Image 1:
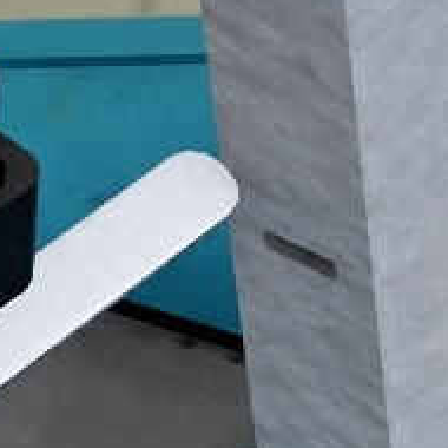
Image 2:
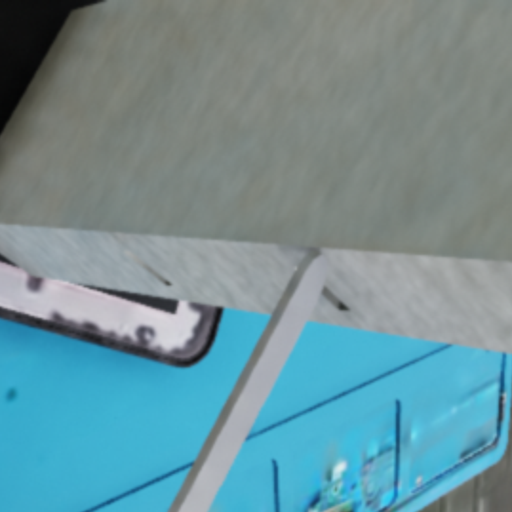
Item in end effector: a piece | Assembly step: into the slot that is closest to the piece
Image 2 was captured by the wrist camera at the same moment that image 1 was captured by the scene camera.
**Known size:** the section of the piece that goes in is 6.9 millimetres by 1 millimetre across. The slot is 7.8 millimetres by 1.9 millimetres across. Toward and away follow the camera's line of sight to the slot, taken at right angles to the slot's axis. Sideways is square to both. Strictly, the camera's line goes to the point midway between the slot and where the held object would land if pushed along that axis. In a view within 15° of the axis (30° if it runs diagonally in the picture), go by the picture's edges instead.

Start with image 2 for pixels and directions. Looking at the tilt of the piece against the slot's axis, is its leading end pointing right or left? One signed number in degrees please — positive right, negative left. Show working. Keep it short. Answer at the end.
Leading end at (322, 257)
20 mm back along its center line: (217, 455)
If it were straight, that would be at (219, 456)
The difference has a component of 1.7 px left
At about 11.58 px/mm, that's 1.7 / 11.58 = 0.1 mm
Its tail end leans asin(0.1 / 20) = 0° that way
Answer: 0
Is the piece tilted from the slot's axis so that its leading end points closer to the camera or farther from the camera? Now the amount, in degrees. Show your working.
Leading end at (322, 257)
20 mm back along its center line: (217, 455)
If it were straight, that would be at (219, 456)
The difference has a component of 0.4 px farther from the camera
At about 1.34 px/mm, that's 0.4 / 1.34 = 0.3 mm
Its tail end leans asin(0.3 / 20) = 1° that way, so its leading end points closer to the camera
Answer: Closer, 1 degree
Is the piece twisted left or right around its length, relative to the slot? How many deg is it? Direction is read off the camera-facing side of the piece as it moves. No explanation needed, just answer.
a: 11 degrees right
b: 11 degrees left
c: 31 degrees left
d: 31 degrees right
d
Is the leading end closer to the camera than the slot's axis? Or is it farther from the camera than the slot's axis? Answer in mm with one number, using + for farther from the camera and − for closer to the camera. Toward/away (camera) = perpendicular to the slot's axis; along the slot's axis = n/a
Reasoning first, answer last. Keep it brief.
Image 2: leading end at (322, 257), slot at (323, 290)
Image 1: leading end at (224, 169), slot at (300, 255)
Let g be the gap along the axis, d the offset away from image 2's camera, and s the offset to the right in image 2
s ≈ -1.5 mm
In image 2 it looks -2.5 mm out along the axis: 0.95 g + 0.32 d = -2.5
In image 1 it looks -9.2 mm across the axis (down is positive): 1.0 d + 0.08 s = -9.2
Solving: g = 0.4 mm, d = -9.1 mm
Answer: -9.1
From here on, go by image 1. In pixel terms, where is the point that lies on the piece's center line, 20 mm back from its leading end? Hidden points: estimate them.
(50, 297)
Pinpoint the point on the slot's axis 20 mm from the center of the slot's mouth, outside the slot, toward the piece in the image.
(127, 382)
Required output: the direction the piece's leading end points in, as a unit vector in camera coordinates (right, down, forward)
[0.61, -0.52, 0.61]
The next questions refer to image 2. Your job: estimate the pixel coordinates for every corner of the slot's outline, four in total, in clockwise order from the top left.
(293, 267), (307, 269), (351, 311), (338, 309)
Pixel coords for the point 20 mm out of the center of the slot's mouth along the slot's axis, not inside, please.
(231, 469)
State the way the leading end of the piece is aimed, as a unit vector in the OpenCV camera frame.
[0.46, -0.88, 0.10]
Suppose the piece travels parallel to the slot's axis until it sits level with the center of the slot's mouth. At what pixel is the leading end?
(324, 252)
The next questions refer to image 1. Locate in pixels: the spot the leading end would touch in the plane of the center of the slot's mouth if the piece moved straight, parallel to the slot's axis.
(228, 166)
